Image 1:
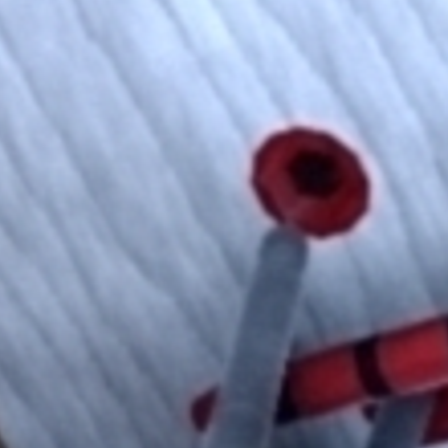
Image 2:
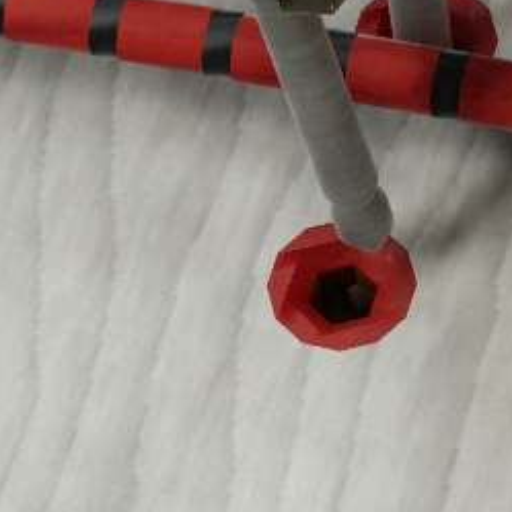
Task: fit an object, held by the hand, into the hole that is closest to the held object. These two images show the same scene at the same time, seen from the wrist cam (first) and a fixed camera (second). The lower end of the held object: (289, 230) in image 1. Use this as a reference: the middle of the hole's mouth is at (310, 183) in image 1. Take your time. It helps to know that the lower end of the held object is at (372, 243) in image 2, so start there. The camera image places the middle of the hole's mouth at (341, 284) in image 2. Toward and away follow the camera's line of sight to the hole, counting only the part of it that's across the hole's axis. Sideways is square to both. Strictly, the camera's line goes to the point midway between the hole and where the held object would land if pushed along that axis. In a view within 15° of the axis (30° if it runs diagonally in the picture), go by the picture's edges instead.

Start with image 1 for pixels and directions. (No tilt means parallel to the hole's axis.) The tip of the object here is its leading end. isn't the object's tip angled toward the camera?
no
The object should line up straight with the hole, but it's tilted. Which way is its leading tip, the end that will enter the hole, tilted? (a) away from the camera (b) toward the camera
a
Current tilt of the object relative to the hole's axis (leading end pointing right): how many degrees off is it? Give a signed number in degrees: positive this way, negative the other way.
-7
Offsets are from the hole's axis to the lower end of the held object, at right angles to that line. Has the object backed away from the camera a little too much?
Yes
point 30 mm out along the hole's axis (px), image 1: (194, 407)
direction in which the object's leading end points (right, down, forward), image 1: [0.21, -0.26, 0.94]
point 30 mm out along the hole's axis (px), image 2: (303, 65)
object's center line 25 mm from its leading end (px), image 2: (296, 38)
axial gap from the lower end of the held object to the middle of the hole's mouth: 3 mm
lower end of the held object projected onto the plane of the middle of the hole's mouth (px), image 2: (376, 266)
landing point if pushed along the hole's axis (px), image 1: (299, 209)
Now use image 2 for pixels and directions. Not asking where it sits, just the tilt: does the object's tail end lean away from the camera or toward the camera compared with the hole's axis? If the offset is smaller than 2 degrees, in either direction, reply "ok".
away
